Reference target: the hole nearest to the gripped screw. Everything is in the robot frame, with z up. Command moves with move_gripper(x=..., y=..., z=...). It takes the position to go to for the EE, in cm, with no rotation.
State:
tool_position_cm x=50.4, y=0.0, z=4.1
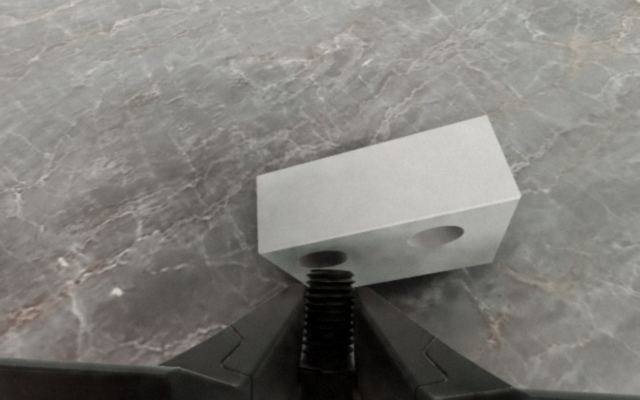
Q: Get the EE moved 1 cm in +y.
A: move_gripper(x=50.4, y=1.0, z=4.1)
